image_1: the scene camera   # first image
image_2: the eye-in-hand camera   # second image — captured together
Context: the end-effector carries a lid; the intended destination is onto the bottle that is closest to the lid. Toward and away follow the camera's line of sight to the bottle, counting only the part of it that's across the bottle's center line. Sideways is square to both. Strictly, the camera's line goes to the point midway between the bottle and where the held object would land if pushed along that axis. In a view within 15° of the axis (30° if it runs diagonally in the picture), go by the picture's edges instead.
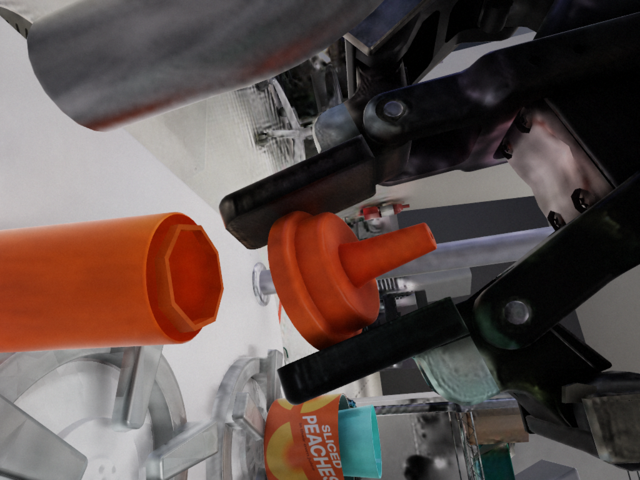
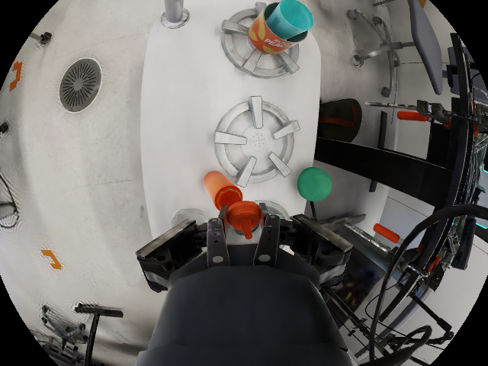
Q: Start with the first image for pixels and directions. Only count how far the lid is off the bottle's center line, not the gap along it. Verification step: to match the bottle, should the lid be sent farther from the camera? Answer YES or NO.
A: YES
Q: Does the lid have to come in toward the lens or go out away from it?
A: out
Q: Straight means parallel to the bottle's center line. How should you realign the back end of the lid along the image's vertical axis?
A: Tilt it down
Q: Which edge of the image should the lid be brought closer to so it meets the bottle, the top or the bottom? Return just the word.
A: top
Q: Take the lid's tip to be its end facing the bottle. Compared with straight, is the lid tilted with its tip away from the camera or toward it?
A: It's tilted with its tip away from the camera.
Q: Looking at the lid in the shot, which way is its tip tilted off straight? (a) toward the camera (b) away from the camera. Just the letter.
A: b
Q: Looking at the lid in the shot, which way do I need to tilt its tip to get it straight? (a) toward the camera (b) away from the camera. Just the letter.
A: a
